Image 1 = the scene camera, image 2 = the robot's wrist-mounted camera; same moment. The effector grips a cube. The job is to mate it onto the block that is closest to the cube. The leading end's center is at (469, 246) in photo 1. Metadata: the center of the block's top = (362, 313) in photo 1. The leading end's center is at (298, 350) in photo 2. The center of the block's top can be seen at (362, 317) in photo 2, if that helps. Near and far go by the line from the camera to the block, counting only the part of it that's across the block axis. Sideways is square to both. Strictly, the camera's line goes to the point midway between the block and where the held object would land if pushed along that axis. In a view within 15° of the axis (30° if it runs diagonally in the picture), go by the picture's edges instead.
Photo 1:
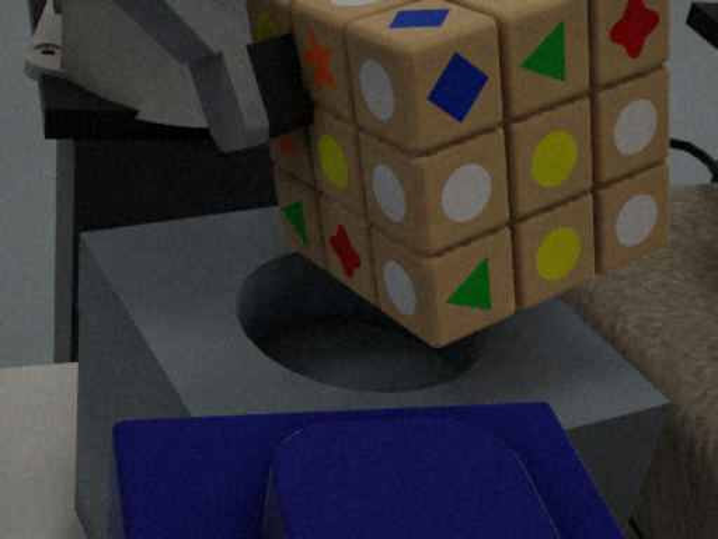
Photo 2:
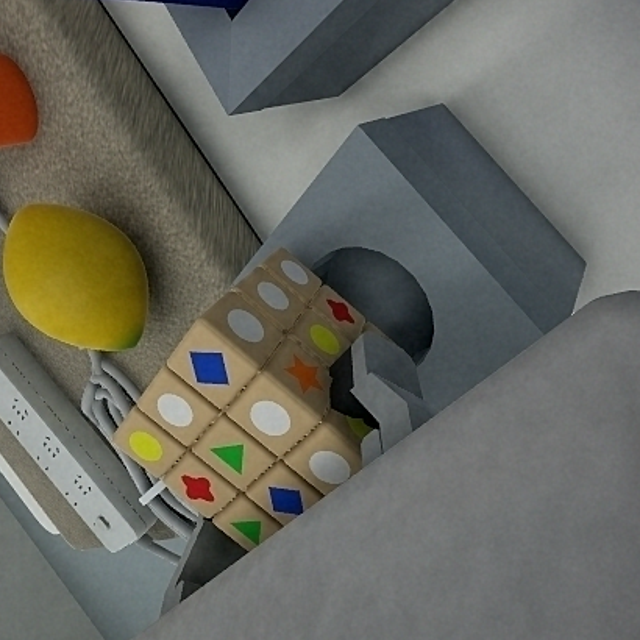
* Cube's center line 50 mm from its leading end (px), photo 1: (450, 9)
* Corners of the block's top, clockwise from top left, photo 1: (79, 231), (438, 183), (672, 403), (247, 511)
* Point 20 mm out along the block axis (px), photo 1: (376, 231)
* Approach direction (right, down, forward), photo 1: [-0.14, 0.84, 0.52]
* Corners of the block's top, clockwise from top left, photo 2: (358, 123), (563, 356), (365, 454), (225, 290)
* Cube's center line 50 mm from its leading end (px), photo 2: (242, 438)
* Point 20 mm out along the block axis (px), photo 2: (336, 342)
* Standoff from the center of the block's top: 17 mm
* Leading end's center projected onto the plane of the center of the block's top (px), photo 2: (321, 330)
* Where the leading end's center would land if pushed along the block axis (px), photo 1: (455, 314)

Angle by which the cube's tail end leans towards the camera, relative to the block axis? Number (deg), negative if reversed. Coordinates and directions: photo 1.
-1.0

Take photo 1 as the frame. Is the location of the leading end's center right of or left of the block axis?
Right

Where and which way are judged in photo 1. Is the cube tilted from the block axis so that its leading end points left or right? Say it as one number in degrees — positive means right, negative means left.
14.8

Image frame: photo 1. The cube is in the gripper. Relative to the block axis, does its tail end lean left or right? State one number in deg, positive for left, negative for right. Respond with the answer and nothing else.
14.8

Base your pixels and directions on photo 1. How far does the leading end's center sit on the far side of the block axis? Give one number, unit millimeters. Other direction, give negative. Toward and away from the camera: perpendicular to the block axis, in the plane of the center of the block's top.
6

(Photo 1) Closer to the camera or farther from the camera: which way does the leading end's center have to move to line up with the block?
Closer

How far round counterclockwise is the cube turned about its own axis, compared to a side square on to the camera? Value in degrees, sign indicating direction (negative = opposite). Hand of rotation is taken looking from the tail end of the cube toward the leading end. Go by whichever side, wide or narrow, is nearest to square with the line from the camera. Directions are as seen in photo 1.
34.0

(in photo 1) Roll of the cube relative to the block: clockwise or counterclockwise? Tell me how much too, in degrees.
Counterclockwise, 4.0°

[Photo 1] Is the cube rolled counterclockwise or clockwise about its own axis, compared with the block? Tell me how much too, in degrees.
Counterclockwise, 4.0°
